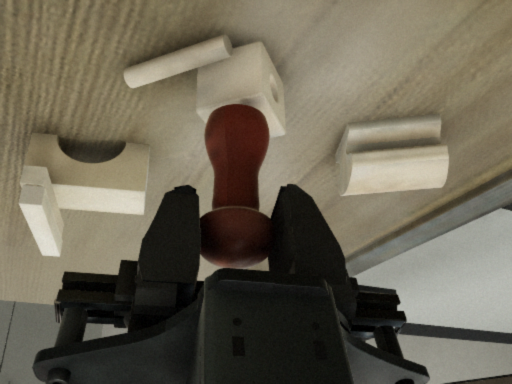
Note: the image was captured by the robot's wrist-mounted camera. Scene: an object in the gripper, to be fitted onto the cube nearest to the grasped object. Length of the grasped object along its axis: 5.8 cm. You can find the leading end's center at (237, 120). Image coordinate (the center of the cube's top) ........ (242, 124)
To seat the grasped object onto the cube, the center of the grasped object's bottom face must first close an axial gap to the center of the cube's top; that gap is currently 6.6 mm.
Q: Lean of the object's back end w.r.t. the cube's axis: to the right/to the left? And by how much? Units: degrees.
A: 0.7° left
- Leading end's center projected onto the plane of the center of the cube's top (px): (237, 107)
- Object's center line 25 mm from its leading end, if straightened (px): (237, 177)
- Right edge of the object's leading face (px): (267, 121)
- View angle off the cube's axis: 54.9°
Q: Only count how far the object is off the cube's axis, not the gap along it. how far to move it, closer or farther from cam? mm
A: farther, 11.9 mm
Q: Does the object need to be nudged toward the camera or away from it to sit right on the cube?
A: Away from it
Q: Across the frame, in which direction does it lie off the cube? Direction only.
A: left
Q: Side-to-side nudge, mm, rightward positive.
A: 2.0 mm
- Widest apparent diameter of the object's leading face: 59 px
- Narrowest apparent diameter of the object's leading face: 34 px
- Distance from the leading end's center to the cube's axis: 12.1 mm
